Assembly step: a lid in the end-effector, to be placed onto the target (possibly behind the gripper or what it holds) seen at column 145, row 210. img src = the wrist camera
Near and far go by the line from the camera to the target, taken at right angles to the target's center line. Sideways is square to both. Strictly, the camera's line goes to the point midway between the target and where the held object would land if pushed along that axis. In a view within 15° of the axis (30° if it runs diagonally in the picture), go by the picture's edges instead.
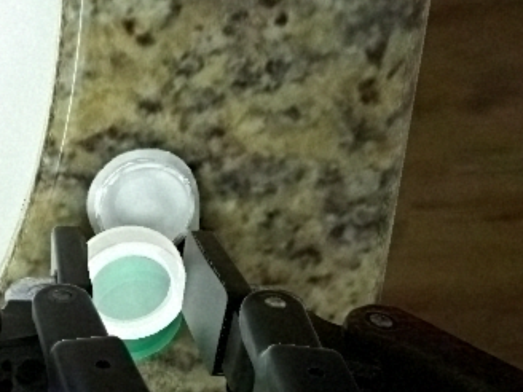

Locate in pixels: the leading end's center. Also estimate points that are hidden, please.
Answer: (126, 277)
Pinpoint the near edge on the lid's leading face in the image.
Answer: (105, 230)
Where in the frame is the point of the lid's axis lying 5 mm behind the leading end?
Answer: (128, 286)
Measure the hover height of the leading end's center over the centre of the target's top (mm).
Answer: 7 mm
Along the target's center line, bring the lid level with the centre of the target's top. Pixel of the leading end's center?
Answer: (122, 266)
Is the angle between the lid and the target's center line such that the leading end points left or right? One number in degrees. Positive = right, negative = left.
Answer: 0.5
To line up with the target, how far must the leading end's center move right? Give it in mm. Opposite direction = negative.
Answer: 12
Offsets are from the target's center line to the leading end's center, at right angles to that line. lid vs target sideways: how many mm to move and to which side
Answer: 12 mm, right
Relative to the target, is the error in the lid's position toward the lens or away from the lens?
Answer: Away from the lens
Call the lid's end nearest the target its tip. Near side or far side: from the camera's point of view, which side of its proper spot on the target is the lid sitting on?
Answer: Far side
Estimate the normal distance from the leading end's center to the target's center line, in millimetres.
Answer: 18 mm
